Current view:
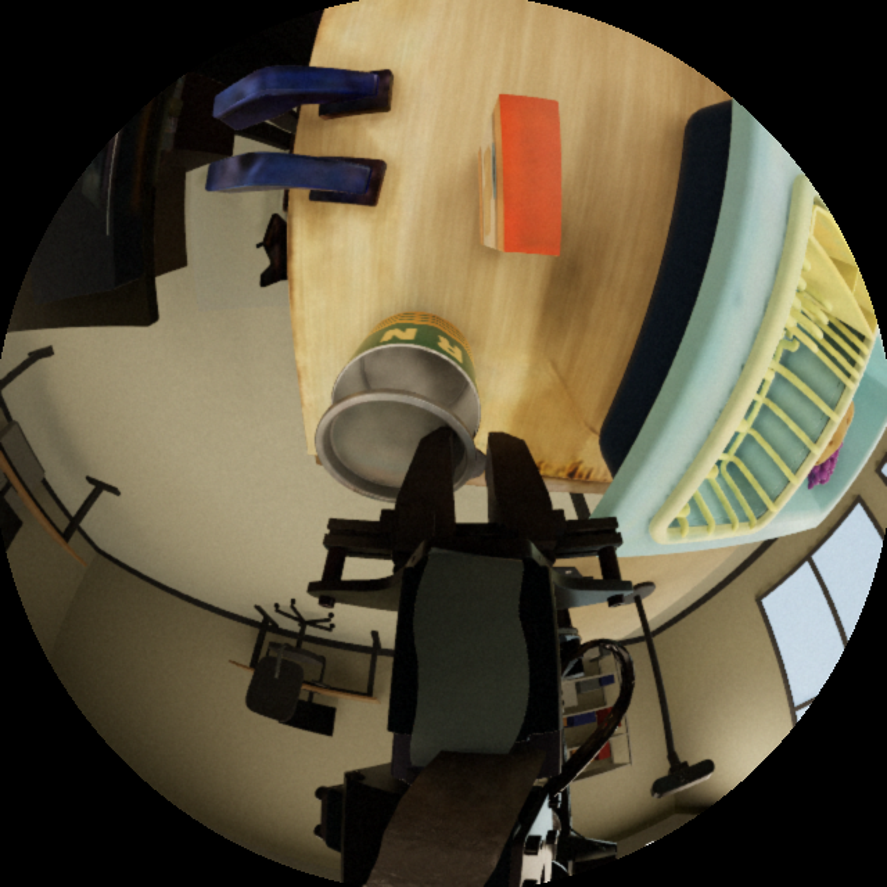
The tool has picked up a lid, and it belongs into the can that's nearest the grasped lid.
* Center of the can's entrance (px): [404, 416]
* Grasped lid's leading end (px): [396, 444]
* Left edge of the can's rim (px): [333, 399]
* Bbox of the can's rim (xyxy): [334, 346, 477, 469]
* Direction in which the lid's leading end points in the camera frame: [0.03, -0.72, 0.69]
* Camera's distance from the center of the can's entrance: 13.1 cm
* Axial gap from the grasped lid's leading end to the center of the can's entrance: 0.6 cm
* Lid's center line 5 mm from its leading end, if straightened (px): [394, 451]
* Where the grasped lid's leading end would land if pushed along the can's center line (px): [398, 434]
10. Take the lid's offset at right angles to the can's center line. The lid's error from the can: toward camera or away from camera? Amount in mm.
Away from camera, 10 mm.
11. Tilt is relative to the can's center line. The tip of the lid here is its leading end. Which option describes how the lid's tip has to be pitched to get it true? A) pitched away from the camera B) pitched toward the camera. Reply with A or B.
A
